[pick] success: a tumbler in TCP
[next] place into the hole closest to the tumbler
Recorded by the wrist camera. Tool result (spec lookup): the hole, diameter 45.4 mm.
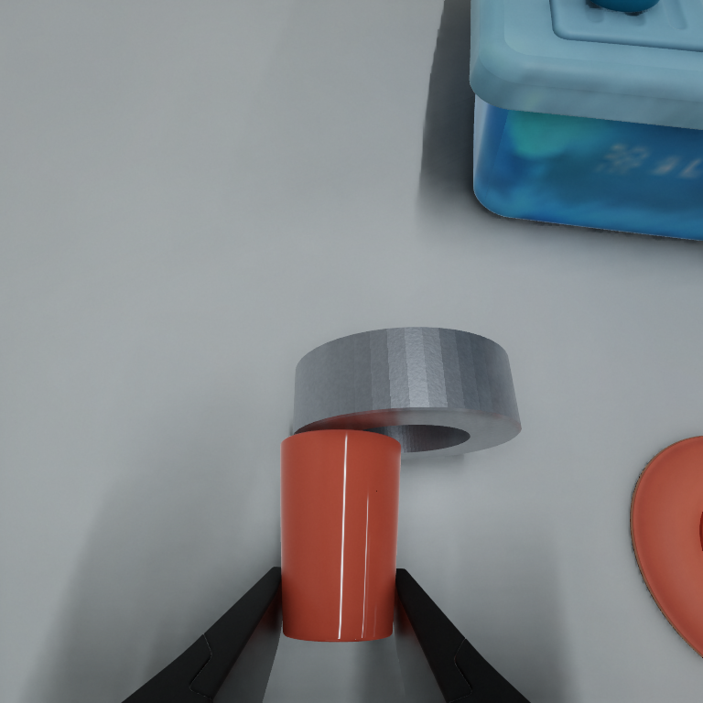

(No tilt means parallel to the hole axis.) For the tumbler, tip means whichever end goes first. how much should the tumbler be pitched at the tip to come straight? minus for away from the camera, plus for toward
+3.7°
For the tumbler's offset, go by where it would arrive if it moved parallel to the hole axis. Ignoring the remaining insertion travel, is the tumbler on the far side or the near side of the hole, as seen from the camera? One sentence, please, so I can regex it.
It is on the near side.
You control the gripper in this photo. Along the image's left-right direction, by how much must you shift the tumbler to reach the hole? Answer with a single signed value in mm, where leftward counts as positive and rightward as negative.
-22.0 mm
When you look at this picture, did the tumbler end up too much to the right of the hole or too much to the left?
left
